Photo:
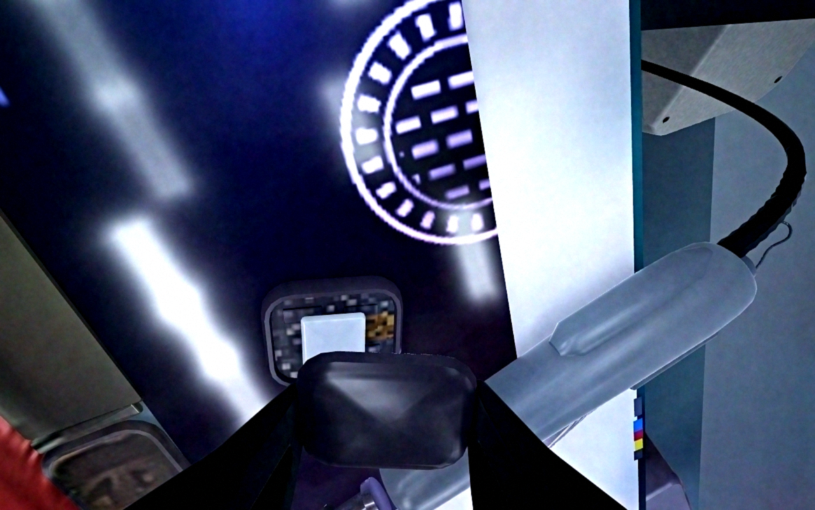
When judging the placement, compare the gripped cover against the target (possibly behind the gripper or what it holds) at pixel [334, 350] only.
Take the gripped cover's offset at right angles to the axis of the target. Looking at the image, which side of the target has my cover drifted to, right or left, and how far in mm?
Right, 11 mm
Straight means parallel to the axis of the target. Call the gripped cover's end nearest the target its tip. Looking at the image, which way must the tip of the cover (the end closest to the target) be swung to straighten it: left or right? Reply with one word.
left
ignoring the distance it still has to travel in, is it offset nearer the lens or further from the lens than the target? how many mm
nearer the lens, 6 mm
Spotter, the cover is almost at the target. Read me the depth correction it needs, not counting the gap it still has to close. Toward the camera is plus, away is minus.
-6 mm
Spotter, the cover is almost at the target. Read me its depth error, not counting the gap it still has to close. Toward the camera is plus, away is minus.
+6 mm
